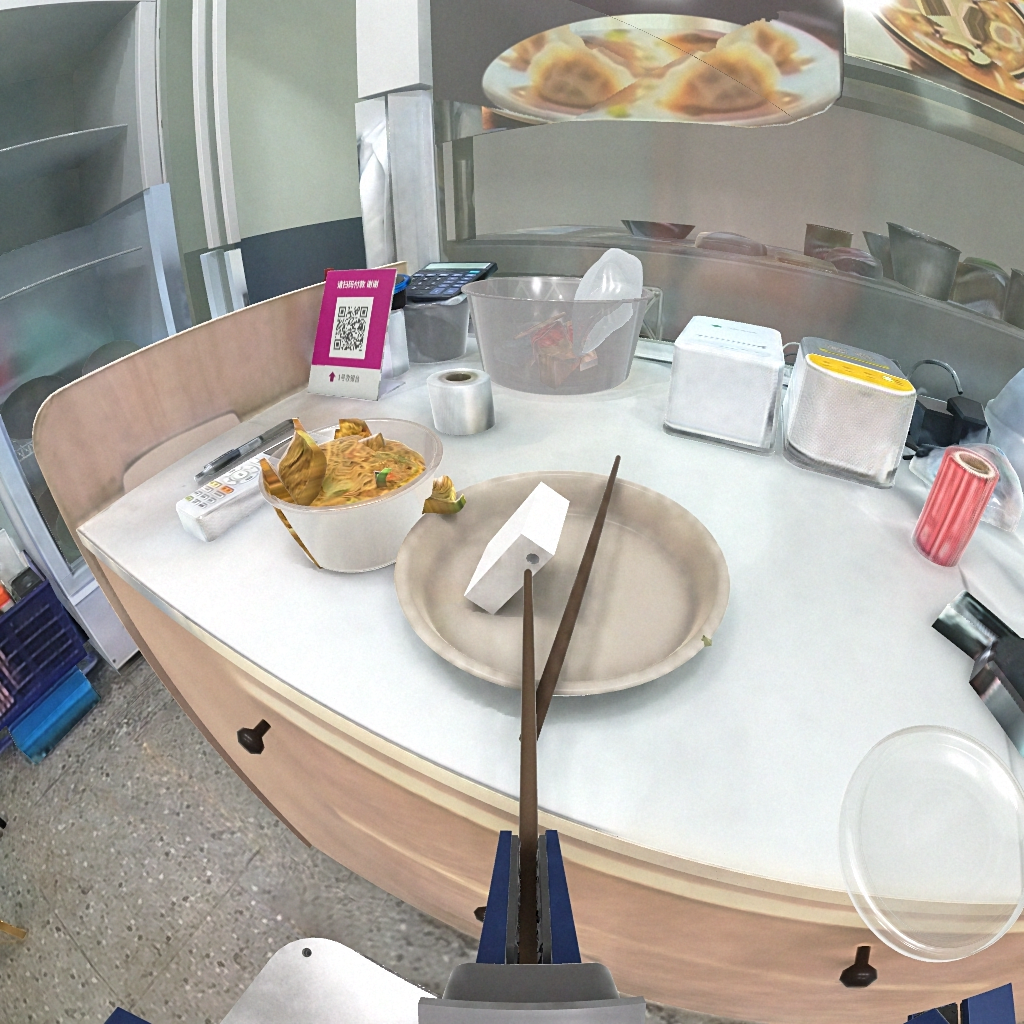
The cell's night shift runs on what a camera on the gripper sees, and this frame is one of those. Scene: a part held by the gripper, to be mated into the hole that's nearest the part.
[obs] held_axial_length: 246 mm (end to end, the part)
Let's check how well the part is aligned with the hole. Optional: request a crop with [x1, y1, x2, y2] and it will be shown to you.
[480, 530, 580, 630]
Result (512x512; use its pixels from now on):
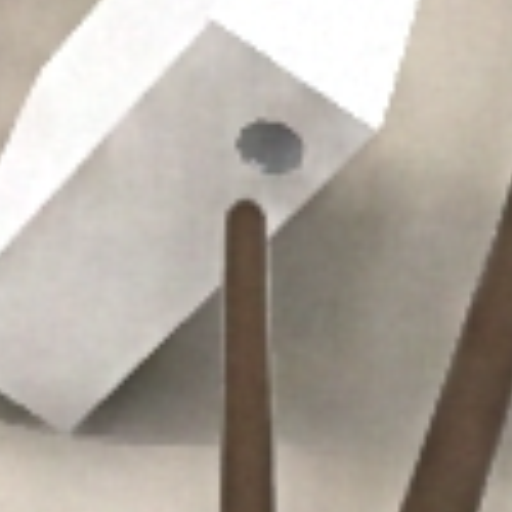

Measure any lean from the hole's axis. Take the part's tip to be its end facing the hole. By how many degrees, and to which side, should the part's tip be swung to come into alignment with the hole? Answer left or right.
14 degrees, right

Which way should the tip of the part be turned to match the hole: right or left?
Right

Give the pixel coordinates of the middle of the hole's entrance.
(270, 147)

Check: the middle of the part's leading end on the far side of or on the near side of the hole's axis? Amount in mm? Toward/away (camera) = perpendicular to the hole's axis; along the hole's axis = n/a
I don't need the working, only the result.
near side, 3.1 mm

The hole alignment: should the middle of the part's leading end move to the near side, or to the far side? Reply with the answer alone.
far side

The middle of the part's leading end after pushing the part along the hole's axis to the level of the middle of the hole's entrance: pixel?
(273, 124)

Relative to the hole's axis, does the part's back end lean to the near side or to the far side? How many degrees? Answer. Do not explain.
far side, 4°

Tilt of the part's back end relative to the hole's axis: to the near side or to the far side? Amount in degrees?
far side, 4°

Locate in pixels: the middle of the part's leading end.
(245, 206)

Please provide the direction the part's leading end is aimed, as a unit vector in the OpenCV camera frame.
[0.02, -0.67, 0.74]
